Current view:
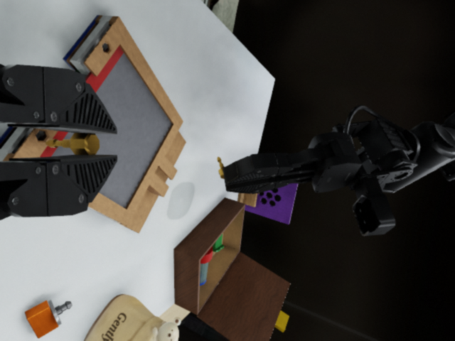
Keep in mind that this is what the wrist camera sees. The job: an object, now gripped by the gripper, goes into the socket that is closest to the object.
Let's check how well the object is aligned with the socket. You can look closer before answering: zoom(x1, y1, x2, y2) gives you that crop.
zoom(0, 100, 100, 200)
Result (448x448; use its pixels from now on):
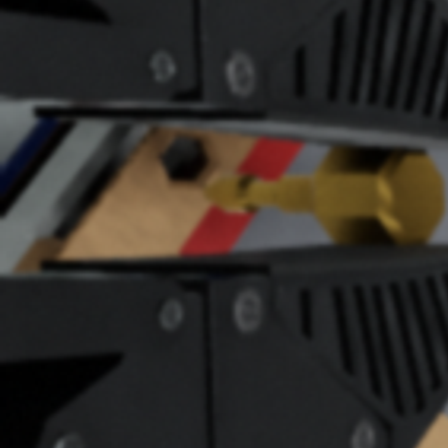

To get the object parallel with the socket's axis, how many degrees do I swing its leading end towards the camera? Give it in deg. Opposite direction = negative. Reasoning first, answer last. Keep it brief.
Leading end at (207, 192)
30 mm back along its center line: (380, 195)
If it were straight, that would be at (343, 236)
The difference has a component of 27.4 px farther from the camera
At about 5.61 px/mm, that's 27.4 / 5.61 = 4.9 mm
Its rear end leans asin(4.9 / 30) = 9° that way, so its leading end points closer to the camera
Answer: -9

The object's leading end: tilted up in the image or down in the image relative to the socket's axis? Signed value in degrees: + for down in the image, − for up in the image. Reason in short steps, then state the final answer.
Leading end at (207, 192)
30 mm back along its center line: (380, 195)
If it were straight, that would be at (343, 236)
The difference has a component of 50.0 px up in the image
At about 6.7 px/mm, that's 50.0 / 6.7 = 7.5 mm
Its rear end leans asin(7.5 / 30) = 14° that way, so its leading end points down in the image
Answer: 14
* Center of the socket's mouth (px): (189, 160)
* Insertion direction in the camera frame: [-0.90, -0.25, 0.36]
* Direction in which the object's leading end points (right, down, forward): [-0.98, -0.03, 0.17]
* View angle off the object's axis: 48°
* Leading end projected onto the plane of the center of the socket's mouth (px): (176, 182)
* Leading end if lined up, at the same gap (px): (220, 170)
